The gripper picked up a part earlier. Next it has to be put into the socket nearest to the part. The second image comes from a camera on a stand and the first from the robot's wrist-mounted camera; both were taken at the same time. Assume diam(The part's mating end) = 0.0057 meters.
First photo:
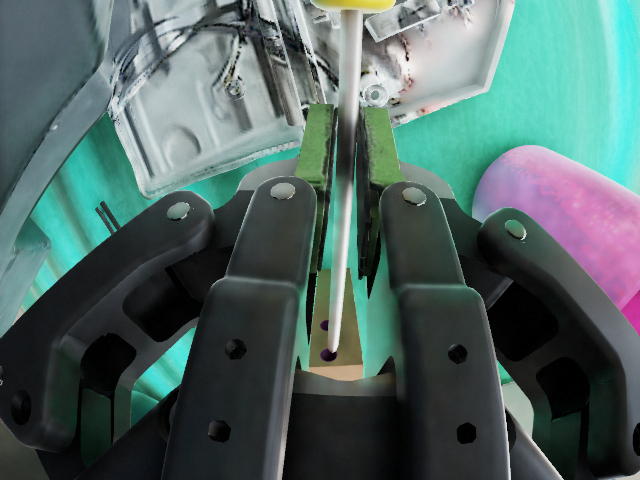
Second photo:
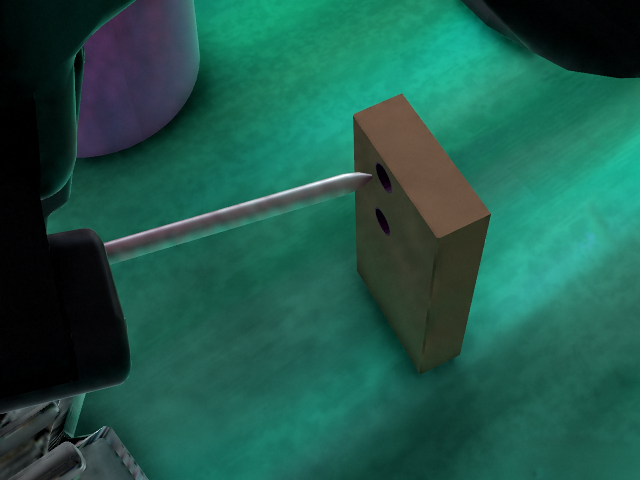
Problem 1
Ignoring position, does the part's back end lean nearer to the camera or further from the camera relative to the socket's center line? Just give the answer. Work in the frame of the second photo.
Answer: Nearer
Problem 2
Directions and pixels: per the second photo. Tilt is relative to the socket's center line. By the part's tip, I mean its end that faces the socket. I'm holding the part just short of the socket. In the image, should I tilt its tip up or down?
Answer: Up
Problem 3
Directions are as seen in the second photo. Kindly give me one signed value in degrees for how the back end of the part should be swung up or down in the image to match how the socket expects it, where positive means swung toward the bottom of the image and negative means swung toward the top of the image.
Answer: +8°
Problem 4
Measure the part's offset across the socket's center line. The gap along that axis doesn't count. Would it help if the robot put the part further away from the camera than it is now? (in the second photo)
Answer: No
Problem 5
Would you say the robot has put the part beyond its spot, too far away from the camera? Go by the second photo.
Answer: Yes
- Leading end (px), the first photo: (332, 351)
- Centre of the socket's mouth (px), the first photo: (328, 355)
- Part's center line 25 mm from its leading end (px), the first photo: (334, 325)
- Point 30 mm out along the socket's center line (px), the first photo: (326, 316)
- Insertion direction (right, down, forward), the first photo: [0.06, 0.86, 0.50]
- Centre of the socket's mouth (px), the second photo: (383, 177)
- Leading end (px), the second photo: (371, 176)
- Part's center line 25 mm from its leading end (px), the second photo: (287, 200)
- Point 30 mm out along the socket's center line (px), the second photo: (286, 221)
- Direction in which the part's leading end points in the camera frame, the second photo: [0.92, -0.28, 0.27]
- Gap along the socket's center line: 3 mm
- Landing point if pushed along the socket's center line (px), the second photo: (380, 172)
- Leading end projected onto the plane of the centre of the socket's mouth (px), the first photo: (332, 354)
